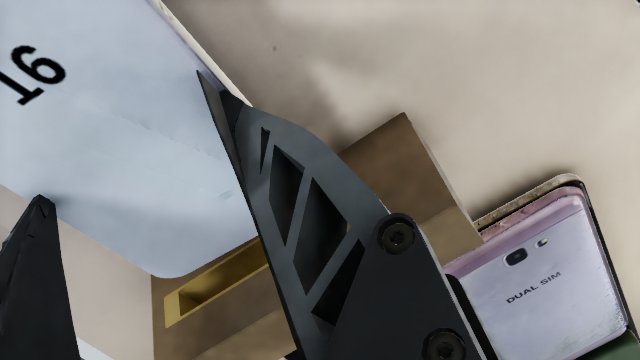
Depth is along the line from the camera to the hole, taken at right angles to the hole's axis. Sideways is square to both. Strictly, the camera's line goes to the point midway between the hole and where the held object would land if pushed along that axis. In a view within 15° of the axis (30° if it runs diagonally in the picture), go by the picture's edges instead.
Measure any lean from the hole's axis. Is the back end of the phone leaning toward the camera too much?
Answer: Yes
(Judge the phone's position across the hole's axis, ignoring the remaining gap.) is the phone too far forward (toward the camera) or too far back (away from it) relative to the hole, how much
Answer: too far forward, 5.0 mm
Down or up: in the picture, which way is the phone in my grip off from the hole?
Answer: up
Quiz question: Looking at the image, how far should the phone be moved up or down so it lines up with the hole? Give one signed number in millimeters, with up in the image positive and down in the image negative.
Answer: -5.2 mm
